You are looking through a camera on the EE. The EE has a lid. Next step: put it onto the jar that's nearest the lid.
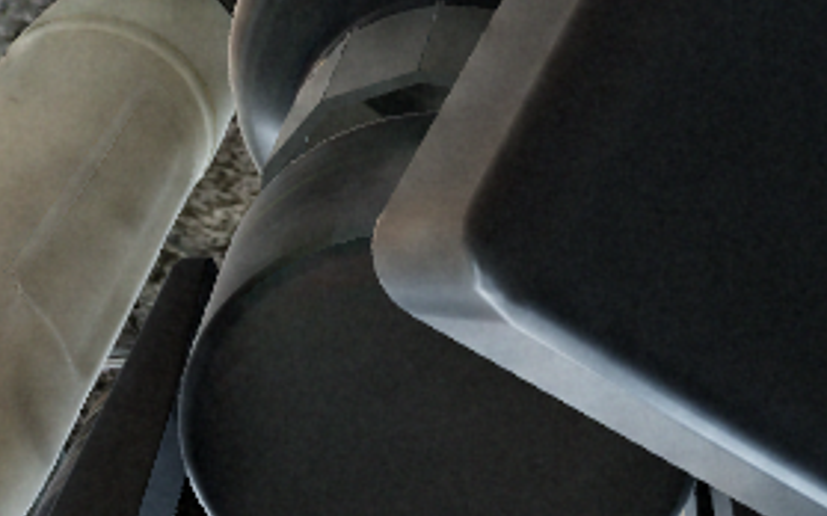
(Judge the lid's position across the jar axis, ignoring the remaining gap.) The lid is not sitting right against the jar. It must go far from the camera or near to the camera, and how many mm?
Near to the camera, by 1 mm.
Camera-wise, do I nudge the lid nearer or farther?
nearer
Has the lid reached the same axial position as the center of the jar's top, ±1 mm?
no
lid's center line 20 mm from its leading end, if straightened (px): [433, 451]
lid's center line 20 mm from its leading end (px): [447, 449]
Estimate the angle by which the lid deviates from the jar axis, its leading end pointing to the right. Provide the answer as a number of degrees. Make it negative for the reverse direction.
-3
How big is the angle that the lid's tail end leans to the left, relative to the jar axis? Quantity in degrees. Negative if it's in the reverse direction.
-3
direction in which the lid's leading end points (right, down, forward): [-0.03, -0.46, 0.89]
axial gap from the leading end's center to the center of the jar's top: 9 mm
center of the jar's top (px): [446, 243]
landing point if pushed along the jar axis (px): [465, 258]
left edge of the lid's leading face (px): [222, 278]
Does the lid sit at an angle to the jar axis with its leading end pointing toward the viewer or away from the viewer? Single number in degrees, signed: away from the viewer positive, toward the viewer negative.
1
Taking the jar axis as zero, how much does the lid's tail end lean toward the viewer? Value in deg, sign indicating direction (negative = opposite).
1
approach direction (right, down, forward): [0.03, -0.47, 0.88]
